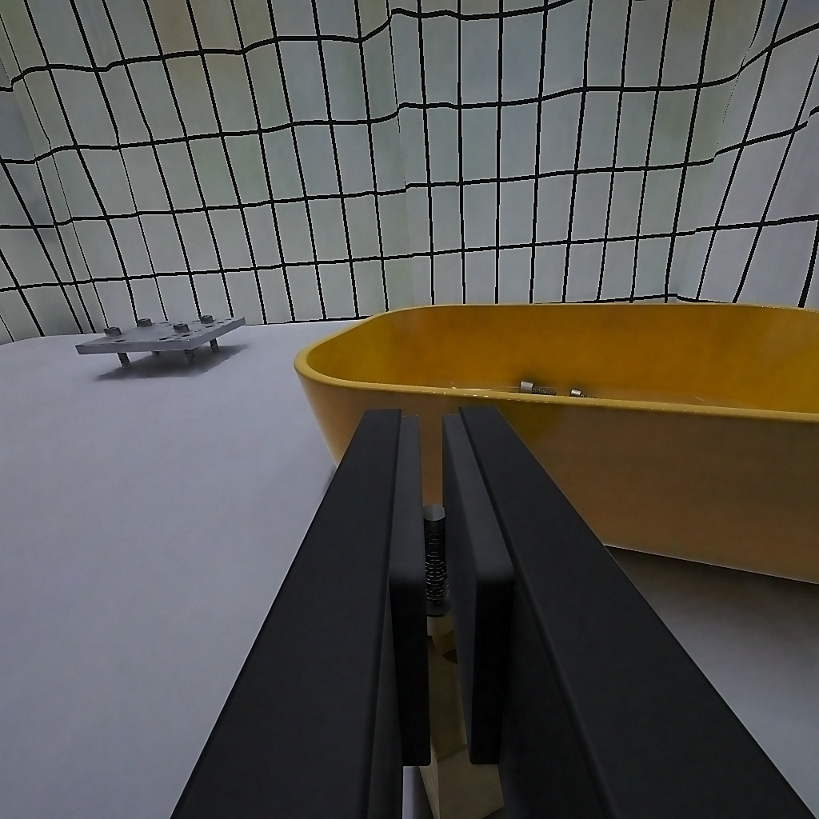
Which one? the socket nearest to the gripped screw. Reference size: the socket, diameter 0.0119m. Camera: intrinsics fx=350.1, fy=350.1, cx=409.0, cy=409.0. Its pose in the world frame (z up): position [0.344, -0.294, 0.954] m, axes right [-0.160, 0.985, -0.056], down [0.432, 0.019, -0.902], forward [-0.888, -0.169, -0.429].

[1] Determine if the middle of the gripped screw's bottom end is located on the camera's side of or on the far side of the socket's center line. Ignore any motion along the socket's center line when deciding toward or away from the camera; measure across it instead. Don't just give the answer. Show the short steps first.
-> Lower end at (434, 614), socket at (461, 633)
Gap along the axis ≈ 2.4 mm
Pushed straight in, it lands at (435, 622)
Its miss has a component of 9.6 px away from the camera
Scale that way ≈ 4.77 px/mm
Offset = 9.6 / 4.77 = 2.0 mm
So: Far side

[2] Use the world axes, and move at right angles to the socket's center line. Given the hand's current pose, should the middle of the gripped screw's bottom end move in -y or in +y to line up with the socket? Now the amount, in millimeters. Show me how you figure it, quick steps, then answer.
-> Move right ≈ 5.4 mm, along [-0.08, 1.00, 0.00]
Move away from the camera ≈ -2.0 mm, along [-1.00, -0.08, 0.00]
y: 5.4 × 1.0 + -2.0 × -0.08 = 5.6 mm
So: +y, 5.6 mm

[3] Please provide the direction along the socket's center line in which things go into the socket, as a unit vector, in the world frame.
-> [0.00, 0.00, -1.00]

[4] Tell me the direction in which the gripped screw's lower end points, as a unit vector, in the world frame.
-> [0.07, -0.01, -1.00]

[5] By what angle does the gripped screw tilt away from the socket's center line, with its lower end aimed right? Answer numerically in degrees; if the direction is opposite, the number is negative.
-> -1

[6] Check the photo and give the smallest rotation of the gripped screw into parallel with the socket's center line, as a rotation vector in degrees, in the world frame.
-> [0, 4, 0]

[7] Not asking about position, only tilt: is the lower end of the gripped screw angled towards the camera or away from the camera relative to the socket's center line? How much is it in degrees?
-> Towards, 4°

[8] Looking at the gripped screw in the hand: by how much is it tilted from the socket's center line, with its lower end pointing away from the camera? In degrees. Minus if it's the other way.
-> -4

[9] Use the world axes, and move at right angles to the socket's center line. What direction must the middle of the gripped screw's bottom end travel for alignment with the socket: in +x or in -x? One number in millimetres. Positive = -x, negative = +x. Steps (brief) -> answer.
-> Move right ≈ 5.4 mm, along [-0.08, 1.00, 0.00]
Move away from the camera ≈ -2.0 mm, along [-1.00, -0.08, 0.00]
x: 5.4 × -0.08 + -2.0 × -1.0 = 1.6 mm
So: -1.6

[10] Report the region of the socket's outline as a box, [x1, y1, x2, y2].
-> [431, 605, 491, 665]

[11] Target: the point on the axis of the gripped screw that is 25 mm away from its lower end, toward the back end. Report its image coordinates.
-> (433, 516)

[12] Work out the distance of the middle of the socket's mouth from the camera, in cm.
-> 8.6 cm

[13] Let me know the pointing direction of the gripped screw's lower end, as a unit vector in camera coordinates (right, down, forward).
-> [0.04, 0.93, 0.36]

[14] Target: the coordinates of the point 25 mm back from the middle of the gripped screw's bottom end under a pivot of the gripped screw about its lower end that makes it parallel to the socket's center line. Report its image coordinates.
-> (431, 523)

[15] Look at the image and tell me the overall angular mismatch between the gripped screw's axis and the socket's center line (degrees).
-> 4°
